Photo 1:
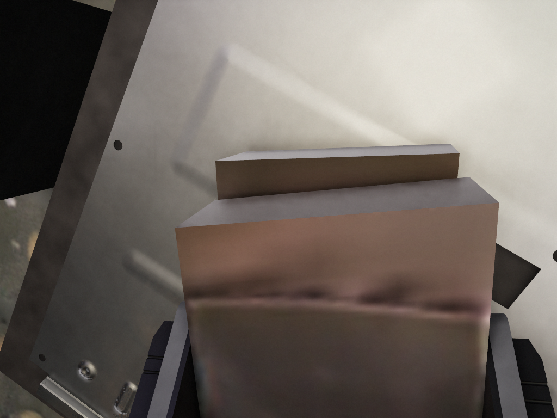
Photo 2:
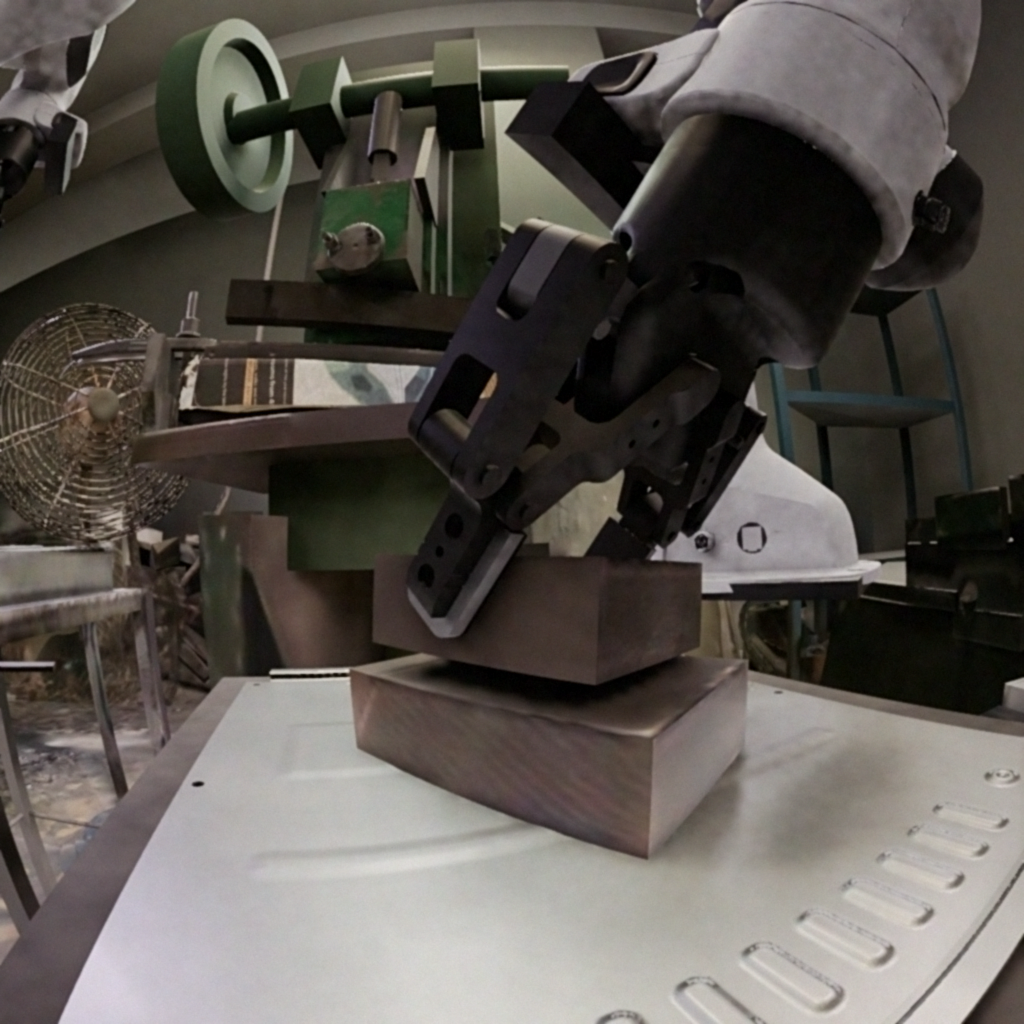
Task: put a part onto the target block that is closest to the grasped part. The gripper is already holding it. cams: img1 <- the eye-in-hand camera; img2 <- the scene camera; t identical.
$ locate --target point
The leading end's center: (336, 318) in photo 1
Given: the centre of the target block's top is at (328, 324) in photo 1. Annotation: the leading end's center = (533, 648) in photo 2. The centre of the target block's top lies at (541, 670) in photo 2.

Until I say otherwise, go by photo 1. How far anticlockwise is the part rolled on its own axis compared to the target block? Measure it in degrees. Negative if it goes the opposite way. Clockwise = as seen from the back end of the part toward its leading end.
1

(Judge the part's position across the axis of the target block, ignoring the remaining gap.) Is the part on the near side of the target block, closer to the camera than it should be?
Yes
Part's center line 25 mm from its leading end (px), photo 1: (329, 364)
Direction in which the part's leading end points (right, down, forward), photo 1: [0.20, -0.25, 0.95]
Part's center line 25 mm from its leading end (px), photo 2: (535, 574)
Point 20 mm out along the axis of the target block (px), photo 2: (539, 610)
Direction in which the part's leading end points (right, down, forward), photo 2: [-0.03, 0.99, -0.11]
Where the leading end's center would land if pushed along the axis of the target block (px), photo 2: (534, 666)
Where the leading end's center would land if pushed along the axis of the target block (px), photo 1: (339, 309)

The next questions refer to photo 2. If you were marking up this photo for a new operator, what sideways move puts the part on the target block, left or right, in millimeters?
Right, 2 mm

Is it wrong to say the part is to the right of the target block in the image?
Yes

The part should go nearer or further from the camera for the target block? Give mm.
Nearer, 7 mm.
